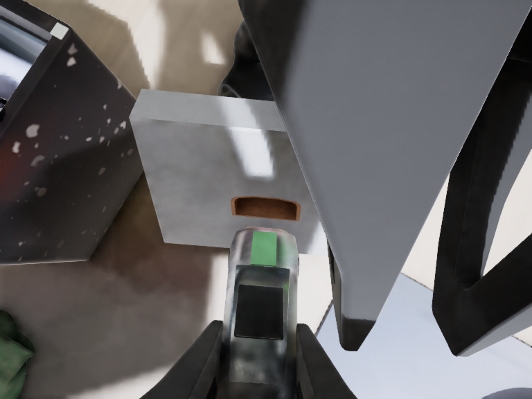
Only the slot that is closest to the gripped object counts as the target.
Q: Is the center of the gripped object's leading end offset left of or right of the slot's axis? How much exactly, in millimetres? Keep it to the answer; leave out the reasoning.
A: 0.3 mm right
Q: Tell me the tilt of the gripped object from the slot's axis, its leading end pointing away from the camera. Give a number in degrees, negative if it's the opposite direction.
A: 1
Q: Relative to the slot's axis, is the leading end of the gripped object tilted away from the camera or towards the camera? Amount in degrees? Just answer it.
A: 1° away
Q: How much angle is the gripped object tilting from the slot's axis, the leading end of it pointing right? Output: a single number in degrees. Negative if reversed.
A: 0
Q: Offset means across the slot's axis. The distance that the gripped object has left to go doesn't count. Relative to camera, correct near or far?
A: Far
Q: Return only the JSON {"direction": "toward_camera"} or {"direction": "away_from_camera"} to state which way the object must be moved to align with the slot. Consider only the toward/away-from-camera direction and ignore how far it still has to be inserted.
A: {"direction": "away_from_camera"}
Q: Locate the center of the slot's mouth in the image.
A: [266, 208]
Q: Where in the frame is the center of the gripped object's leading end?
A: [265, 230]
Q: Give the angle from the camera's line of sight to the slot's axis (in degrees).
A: 53
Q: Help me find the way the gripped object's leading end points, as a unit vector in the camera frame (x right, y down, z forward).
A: [0.05, -0.77, 0.64]
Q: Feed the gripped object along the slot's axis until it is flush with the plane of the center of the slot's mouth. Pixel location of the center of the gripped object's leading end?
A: [267, 201]
